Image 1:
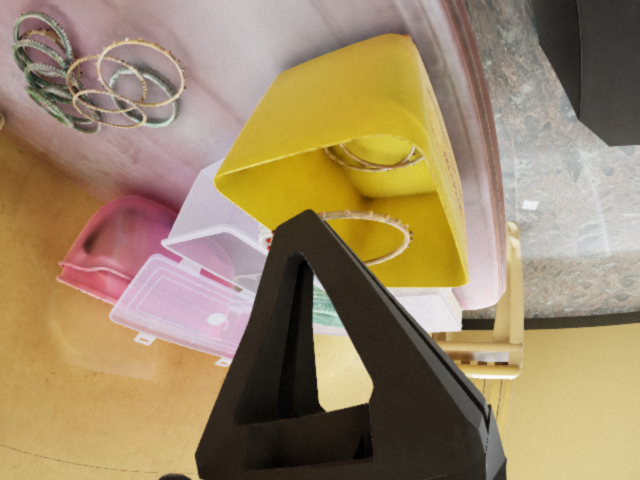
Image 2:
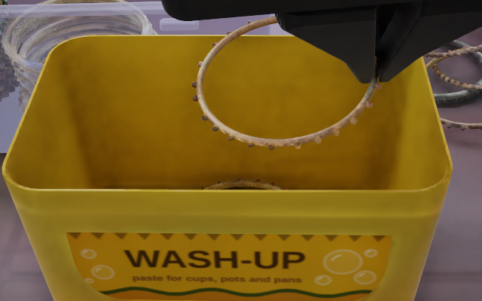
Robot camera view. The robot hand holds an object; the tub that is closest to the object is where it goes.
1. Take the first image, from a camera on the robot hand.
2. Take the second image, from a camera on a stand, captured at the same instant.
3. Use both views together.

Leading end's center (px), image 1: (340, 243)
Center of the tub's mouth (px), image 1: (365, 243)
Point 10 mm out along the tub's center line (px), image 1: (361, 264)
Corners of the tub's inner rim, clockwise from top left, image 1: (204, 180), (413, 127), (468, 286), (346, 285)
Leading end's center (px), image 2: (286, 78)
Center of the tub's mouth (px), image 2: (228, 104)
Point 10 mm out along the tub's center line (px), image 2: (227, 77)
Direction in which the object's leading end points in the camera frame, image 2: [0.16, 0.63, 0.76]
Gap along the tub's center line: 0.79 cm
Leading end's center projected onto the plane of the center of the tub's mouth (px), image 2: (285, 100)
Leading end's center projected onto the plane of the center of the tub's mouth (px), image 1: (343, 225)
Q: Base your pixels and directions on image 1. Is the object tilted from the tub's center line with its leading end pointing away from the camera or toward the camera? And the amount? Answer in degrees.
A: Toward, 1°
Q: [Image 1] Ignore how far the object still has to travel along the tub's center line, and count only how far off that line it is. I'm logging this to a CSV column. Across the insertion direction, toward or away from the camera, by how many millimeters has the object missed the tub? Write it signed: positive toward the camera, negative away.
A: 14.4
